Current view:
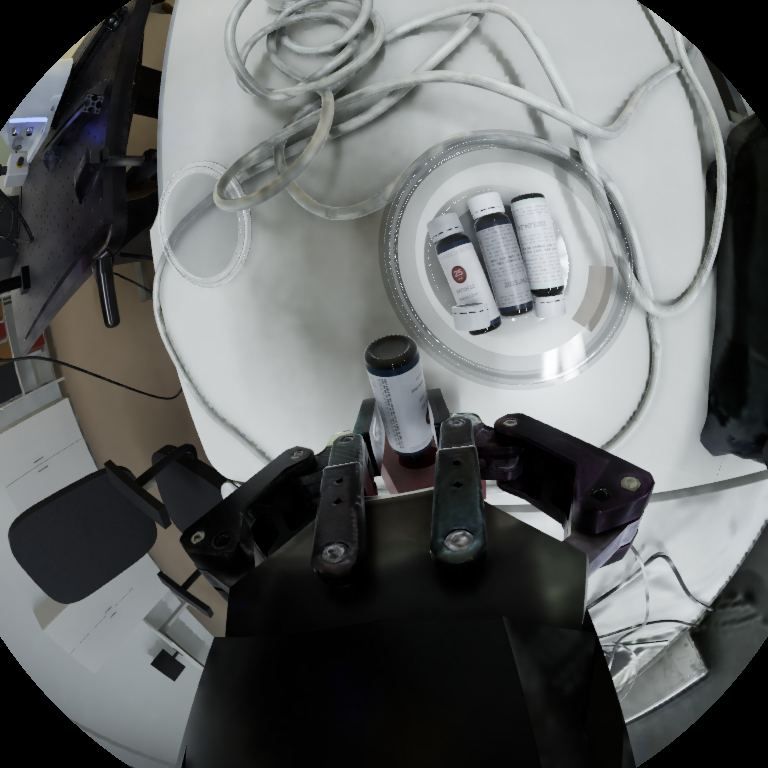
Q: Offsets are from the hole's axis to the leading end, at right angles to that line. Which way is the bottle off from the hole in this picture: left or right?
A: left

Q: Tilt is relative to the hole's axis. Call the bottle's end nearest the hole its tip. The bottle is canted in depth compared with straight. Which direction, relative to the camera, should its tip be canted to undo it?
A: Toward the camera

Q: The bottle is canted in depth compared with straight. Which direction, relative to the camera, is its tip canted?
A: Away from the camera

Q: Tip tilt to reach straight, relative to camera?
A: 20° toward the camera.
